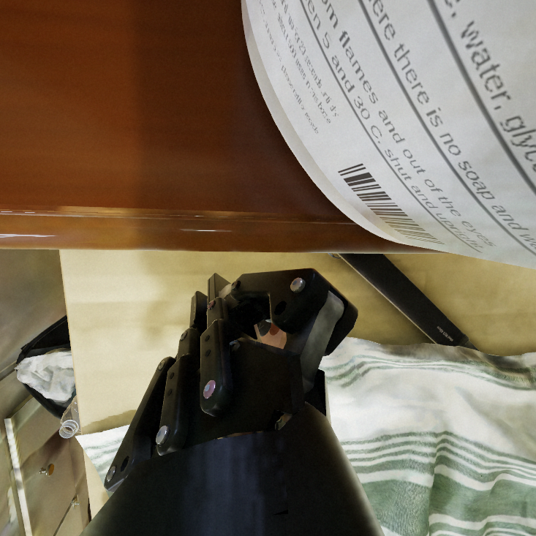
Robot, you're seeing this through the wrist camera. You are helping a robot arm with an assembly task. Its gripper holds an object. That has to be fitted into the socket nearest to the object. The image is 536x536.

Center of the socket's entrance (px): (275, 325)
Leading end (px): (266, 329)
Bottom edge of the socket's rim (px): (271, 335)
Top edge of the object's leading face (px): (270, 320)
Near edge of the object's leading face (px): (271, 330)
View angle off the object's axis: 59°
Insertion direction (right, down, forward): [0.81, 0.37, 0.44]
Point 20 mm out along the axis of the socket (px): (253, 317)
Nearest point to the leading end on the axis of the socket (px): (266, 322)
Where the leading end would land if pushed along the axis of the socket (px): (274, 331)
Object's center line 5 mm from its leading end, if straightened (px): (260, 327)
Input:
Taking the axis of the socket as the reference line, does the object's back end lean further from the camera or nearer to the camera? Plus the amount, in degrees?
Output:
0°
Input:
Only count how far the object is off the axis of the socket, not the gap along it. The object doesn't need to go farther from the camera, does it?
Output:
Yes, it does.
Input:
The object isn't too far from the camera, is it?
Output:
No, it isn't.
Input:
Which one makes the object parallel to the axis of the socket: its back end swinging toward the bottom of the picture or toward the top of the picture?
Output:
Down
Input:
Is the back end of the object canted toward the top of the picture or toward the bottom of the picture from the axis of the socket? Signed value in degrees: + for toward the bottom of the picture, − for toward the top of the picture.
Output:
-11
